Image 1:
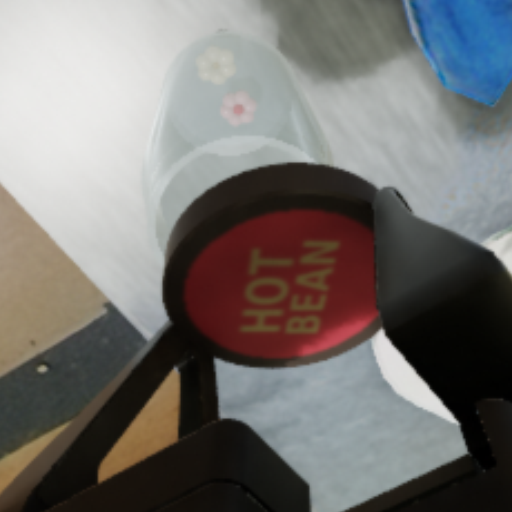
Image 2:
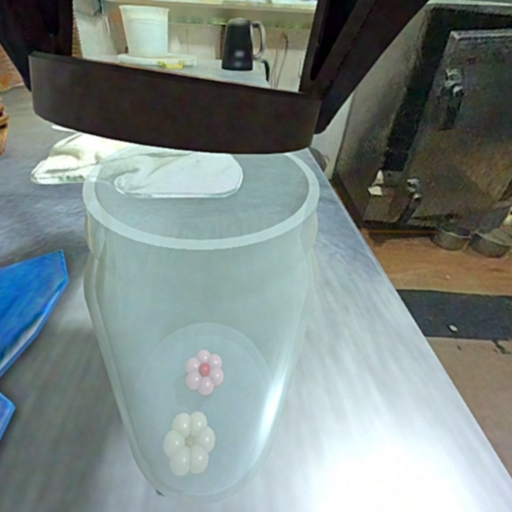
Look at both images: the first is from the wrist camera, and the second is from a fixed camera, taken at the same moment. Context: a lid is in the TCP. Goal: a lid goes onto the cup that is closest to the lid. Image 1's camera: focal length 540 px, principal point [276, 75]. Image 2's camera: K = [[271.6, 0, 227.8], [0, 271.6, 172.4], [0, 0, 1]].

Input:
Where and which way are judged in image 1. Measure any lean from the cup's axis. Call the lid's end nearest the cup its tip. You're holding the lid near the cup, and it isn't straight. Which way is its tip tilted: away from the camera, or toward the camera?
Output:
toward

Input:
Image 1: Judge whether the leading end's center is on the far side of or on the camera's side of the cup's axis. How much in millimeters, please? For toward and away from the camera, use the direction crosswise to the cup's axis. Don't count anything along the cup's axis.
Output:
far side, 7.2 mm

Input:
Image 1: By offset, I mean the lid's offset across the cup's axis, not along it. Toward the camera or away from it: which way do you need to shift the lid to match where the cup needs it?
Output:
Toward

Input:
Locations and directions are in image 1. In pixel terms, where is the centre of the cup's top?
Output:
[244, 223]

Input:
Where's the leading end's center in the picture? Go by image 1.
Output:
[285, 258]

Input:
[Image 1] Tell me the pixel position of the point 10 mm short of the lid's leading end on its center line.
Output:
[290, 285]

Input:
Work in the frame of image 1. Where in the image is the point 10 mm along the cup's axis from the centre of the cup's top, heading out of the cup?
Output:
[246, 242]

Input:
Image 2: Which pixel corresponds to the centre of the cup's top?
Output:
[205, 170]

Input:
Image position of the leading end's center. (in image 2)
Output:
[185, 117]

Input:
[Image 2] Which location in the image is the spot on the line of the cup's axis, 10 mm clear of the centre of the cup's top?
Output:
[205, 135]

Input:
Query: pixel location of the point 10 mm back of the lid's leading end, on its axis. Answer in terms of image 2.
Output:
[188, 81]

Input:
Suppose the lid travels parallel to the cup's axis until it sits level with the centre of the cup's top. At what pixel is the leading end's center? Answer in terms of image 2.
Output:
[186, 153]

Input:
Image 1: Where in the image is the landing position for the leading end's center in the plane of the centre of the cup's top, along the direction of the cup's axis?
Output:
[281, 236]
